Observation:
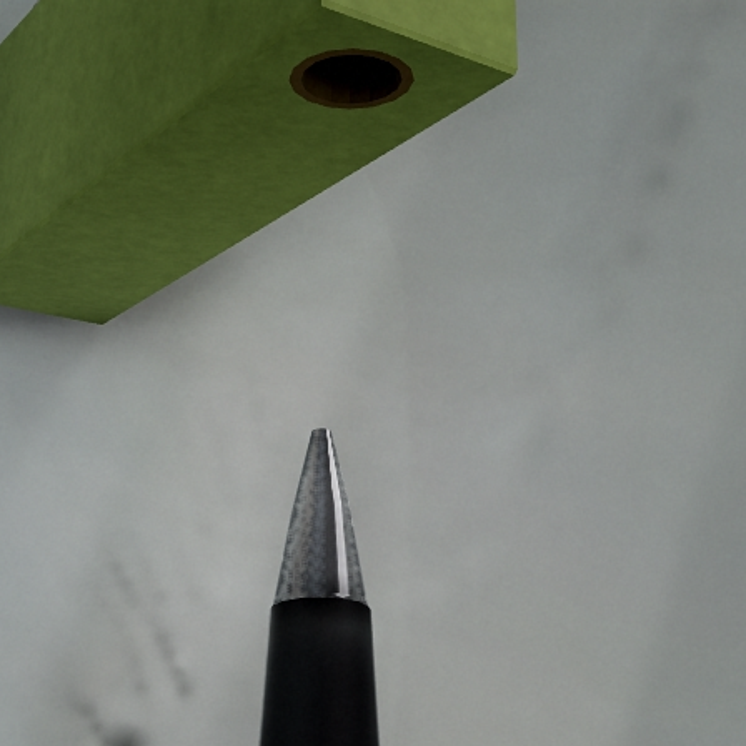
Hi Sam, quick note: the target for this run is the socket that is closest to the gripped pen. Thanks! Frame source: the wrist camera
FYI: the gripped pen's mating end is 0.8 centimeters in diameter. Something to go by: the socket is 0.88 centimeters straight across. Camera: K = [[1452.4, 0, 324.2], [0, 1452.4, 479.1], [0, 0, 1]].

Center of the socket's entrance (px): x=351, y=80

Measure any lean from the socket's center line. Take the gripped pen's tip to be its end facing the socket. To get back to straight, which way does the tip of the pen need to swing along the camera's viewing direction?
Toward the camera
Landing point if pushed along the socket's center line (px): x=320, y=65
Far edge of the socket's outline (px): x=351, y=103

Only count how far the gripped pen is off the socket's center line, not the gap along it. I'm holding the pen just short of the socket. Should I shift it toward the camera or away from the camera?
I should shift it away from the camera.

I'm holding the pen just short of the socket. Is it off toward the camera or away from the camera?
It's off toward the camera.
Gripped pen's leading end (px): x=321, y=432
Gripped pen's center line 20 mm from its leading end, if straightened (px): x=322, y=678
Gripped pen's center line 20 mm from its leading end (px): x=319, y=673
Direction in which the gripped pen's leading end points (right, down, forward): [0.01, -0.94, 0.34]

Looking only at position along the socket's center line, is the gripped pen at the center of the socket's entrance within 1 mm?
No
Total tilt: 7°
